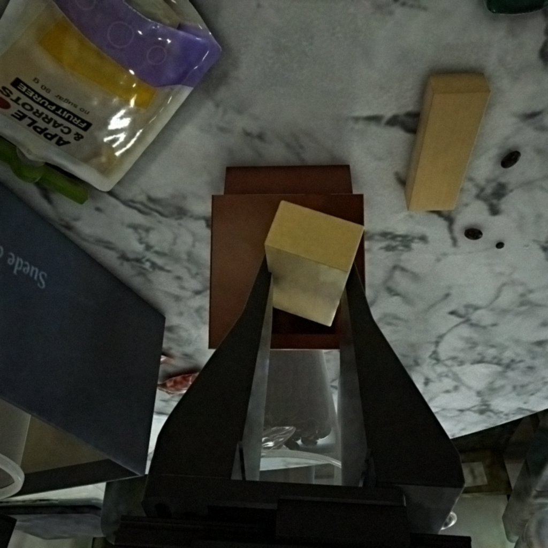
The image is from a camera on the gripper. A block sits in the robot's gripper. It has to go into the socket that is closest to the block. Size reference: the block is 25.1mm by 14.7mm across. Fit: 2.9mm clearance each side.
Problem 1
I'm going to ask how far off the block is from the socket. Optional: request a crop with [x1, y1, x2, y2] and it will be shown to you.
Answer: [260, 230, 410, 380]
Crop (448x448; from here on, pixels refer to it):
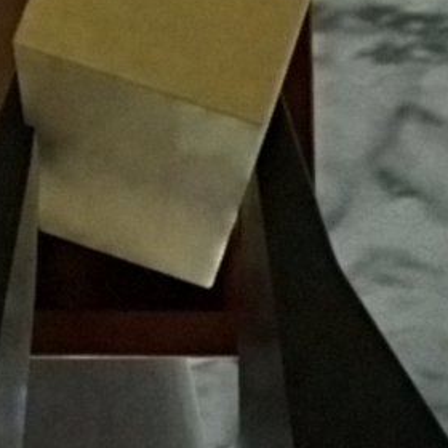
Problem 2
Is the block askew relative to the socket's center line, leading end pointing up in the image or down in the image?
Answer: down
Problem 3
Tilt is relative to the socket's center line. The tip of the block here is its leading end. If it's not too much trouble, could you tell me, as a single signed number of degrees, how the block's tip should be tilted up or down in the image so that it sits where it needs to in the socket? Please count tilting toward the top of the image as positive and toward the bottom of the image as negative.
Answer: +9°
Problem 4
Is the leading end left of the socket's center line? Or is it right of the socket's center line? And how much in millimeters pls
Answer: right, 1.5 mm
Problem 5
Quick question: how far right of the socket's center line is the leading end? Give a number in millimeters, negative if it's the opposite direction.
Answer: 1.5
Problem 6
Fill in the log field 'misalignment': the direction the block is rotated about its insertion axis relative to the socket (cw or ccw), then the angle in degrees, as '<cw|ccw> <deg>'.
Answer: cw 19
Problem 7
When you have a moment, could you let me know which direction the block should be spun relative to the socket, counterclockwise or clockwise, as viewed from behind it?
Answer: Counterclockwise
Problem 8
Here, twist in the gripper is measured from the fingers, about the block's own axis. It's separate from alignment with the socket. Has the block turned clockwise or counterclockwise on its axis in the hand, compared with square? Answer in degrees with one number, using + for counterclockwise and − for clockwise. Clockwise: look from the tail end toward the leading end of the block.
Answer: -17
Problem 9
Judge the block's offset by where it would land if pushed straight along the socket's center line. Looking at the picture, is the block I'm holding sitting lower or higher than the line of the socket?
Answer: higher
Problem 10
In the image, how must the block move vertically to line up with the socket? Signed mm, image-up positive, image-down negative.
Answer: -3.3 mm
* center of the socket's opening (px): x=129, y=238
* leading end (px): x=140, y=211
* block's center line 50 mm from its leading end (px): x=153, y=96
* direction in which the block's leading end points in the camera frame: [0.03, 0.30, 0.95]
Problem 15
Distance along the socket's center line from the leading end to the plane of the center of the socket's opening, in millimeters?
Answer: Hard to tell when looking along the axis: roughly 0 to 11 mm. A side view would help.
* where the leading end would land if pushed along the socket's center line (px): x=139, y=214
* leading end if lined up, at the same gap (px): x=130, y=235
